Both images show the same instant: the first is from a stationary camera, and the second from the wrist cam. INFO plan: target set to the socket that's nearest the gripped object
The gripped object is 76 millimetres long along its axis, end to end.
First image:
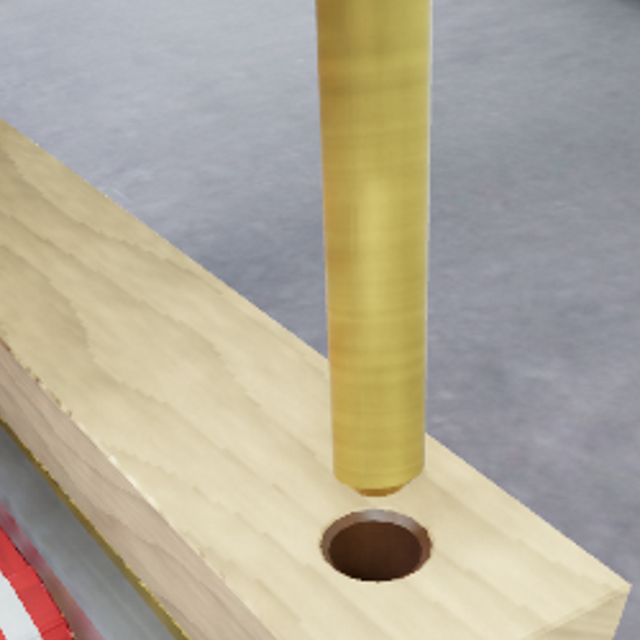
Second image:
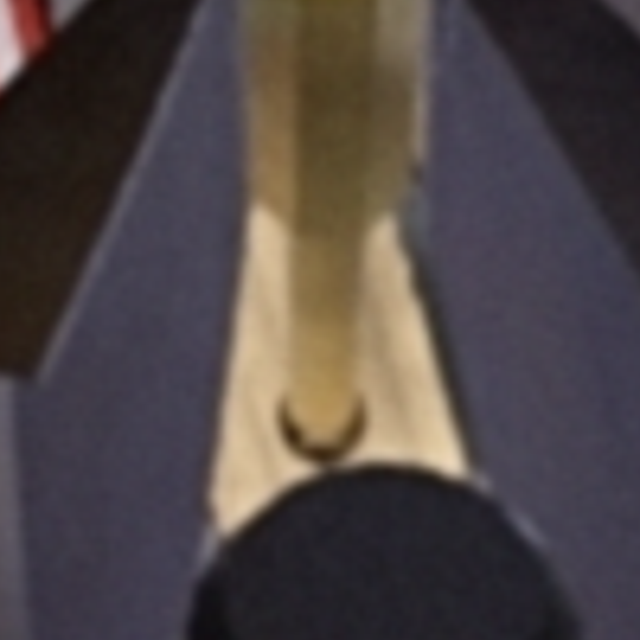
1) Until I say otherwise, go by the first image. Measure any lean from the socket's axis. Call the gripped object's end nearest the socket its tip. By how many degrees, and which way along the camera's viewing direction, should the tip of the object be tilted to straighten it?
13° away from the camera

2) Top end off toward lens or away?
away

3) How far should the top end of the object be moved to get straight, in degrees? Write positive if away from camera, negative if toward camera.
-13°

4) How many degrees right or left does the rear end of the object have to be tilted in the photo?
5° right.

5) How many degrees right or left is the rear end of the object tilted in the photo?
5° left.

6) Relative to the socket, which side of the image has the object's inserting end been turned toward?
Right
